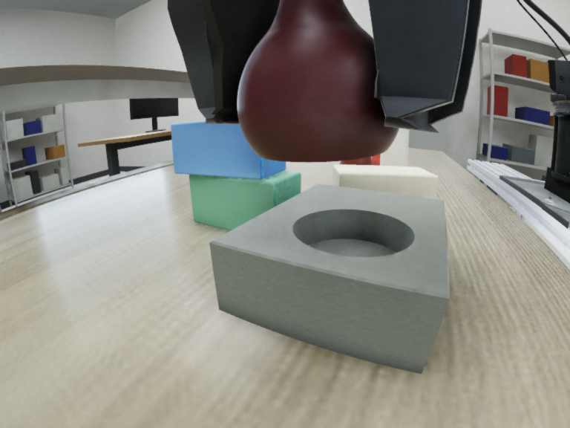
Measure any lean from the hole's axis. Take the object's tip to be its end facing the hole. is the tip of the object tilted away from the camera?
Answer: yes

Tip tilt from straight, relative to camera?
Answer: 6° away from the camera.

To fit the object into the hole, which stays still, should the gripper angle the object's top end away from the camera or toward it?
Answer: Angle the top end 6 degrees away from the camera.

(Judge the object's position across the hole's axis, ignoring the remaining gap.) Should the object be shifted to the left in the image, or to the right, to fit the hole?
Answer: It should be shifted to the right.

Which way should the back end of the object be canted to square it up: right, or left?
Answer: It should be canted right.

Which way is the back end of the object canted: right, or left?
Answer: It's canted left.

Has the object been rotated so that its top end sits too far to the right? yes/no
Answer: no

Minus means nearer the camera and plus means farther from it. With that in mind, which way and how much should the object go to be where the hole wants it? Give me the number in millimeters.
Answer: +25 mm

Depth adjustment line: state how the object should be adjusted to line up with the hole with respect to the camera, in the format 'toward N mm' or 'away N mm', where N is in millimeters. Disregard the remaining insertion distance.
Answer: away 25 mm
